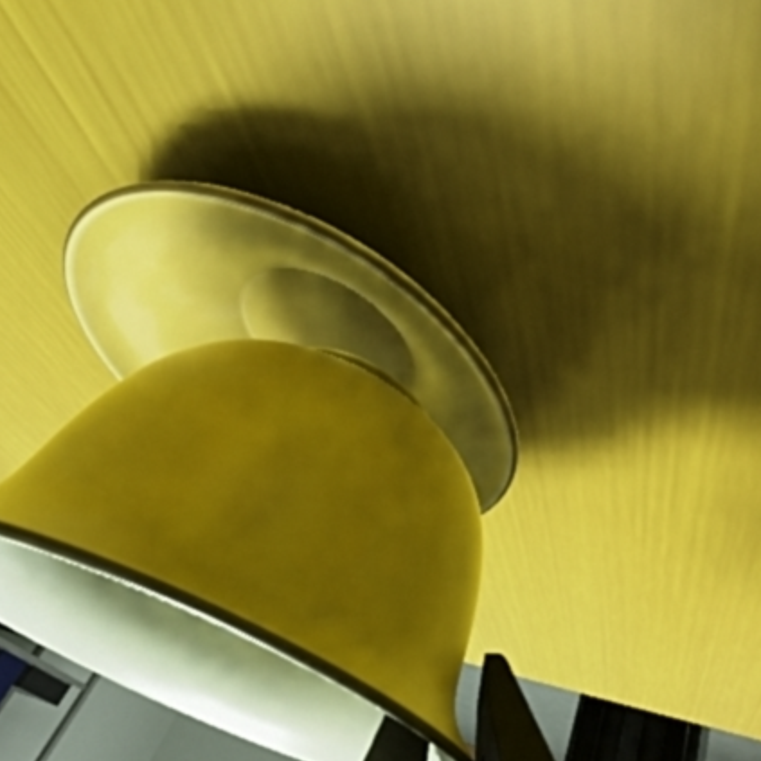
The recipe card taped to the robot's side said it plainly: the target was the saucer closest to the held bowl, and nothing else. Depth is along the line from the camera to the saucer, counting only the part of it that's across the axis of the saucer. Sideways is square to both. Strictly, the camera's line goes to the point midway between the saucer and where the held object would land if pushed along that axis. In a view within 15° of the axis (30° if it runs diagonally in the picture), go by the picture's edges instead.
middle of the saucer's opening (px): (291, 401)
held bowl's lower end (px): (353, 408)
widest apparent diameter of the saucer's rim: 485 px
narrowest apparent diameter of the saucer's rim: 241 px
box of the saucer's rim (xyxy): [71, 198, 505, 526]
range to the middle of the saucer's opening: 14.6 cm
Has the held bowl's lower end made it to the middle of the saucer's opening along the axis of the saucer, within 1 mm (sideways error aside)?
yes
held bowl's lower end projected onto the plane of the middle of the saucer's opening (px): (355, 405)
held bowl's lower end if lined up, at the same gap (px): (289, 404)
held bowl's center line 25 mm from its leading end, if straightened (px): (294, 514)
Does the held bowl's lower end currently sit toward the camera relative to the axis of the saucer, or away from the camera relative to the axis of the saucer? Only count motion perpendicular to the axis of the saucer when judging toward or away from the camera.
toward
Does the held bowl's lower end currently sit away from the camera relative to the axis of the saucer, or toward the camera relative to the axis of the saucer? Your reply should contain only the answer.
toward
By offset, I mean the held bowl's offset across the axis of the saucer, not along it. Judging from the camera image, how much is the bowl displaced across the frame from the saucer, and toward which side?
11.0 mm toward the right
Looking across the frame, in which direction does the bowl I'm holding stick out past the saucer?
To the right.
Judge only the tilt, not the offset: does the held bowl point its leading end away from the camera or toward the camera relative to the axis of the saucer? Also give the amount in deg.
1 degree toward
